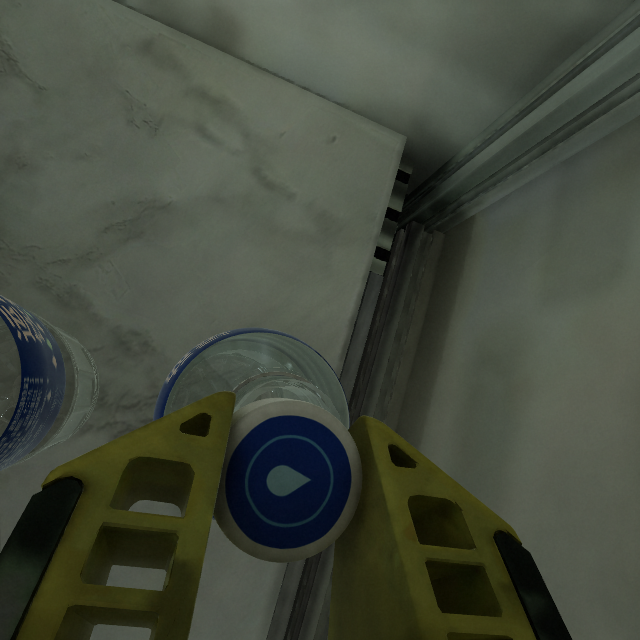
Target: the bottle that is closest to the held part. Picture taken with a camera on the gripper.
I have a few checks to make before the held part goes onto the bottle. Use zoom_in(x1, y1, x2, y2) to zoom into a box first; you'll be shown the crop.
zoom_in(130, 250, 450, 570)
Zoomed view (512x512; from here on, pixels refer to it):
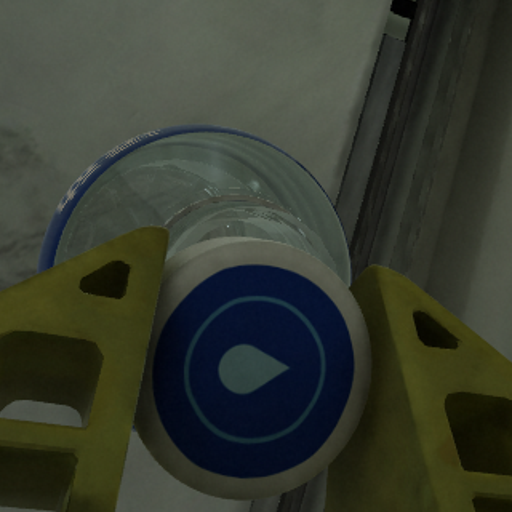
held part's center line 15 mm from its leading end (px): (255, 368)
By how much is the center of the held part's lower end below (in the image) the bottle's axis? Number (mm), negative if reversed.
6.6
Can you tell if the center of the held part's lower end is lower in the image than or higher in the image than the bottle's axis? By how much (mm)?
lower, 6.6 mm
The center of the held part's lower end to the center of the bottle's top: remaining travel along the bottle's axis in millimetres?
Unclear when looking along the axis: probably 0 to 12 mm. A side view would help.
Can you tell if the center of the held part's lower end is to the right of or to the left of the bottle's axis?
left
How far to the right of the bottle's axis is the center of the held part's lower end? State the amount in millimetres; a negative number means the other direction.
-3.2
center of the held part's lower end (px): (233, 350)
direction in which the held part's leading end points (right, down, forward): [-0.26, 0.14, 0.95]
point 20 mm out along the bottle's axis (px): (290, 313)
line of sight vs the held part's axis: 13°
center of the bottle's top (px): (254, 299)
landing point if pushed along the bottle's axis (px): (231, 348)
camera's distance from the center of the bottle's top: 11.5 cm
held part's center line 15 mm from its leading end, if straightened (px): (256, 368)
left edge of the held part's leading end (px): (117, 355)
